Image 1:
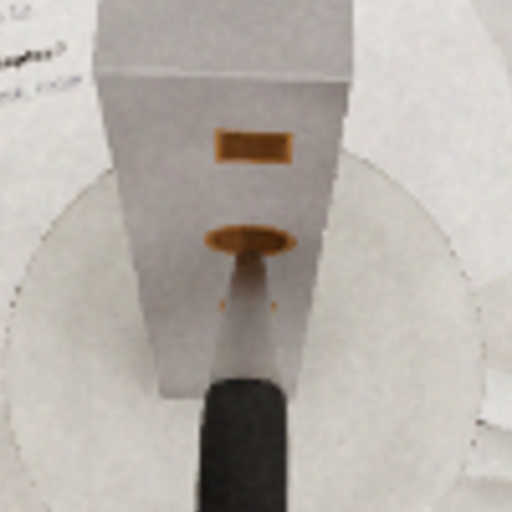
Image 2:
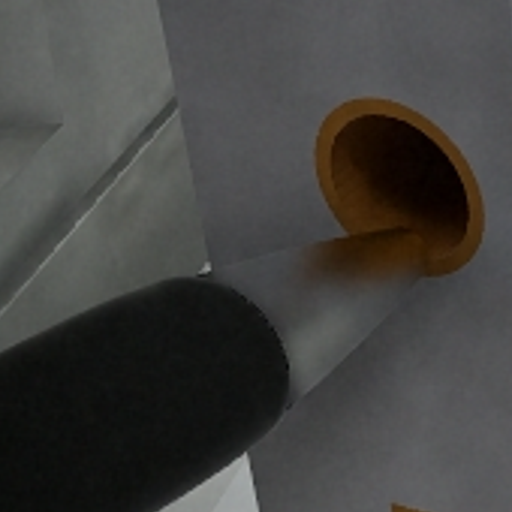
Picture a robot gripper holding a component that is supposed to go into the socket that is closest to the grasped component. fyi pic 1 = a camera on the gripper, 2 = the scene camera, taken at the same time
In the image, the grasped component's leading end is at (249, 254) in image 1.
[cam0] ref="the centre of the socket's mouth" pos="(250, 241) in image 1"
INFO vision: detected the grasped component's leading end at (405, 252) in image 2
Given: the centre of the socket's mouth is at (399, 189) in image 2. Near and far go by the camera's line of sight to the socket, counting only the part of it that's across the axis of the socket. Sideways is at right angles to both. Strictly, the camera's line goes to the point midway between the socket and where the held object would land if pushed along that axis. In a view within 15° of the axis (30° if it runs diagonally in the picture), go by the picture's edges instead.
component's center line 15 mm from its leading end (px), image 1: (246, 366)
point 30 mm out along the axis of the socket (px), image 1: (241, 490)
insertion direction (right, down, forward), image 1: [0.03, -0.86, 0.50]
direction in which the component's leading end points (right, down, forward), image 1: [0.02, -0.80, 0.60]
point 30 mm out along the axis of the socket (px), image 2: (64, 426)
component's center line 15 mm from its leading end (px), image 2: (254, 336)
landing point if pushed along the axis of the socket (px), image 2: (408, 250)
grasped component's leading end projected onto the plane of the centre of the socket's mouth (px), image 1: (250, 252)

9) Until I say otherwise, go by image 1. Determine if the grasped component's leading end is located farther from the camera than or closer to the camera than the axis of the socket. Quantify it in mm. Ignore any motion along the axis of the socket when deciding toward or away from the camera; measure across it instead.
4 mm farther

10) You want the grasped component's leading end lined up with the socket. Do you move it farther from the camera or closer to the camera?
closer

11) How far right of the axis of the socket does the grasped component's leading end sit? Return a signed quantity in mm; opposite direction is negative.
0

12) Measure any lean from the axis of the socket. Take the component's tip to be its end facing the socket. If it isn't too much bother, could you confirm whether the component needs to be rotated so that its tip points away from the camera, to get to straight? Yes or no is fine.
No

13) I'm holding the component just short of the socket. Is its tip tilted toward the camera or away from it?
Away from the camera.

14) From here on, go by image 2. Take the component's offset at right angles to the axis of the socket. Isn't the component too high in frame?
No

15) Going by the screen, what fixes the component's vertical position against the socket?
Bring it higher
